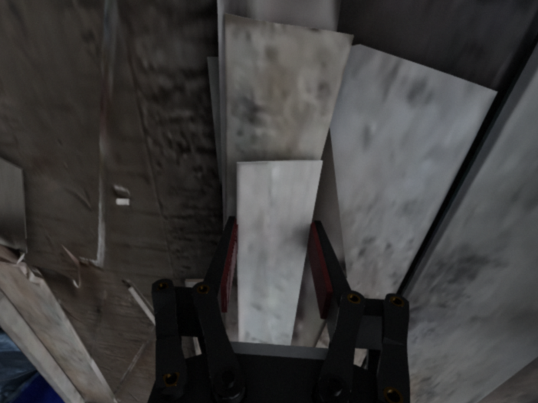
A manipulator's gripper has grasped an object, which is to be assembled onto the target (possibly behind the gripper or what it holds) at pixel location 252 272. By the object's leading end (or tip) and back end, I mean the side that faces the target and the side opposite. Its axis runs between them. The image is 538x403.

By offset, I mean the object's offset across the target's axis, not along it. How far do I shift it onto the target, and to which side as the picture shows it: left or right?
16.2 mm to the left
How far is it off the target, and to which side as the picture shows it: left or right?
16.2 mm to the right
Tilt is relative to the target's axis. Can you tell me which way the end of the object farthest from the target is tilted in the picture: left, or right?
Right
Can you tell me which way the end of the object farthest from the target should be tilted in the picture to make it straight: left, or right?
Left
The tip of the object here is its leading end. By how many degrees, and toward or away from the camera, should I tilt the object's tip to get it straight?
8 degrees, toward the camera.
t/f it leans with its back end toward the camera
true
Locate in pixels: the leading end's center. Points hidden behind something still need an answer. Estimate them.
(268,291)
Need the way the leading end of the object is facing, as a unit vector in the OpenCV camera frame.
[-0.05, -0.48, 0.87]
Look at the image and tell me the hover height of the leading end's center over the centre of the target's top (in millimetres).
18.6 mm
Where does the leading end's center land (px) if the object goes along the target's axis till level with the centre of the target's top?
(270,275)
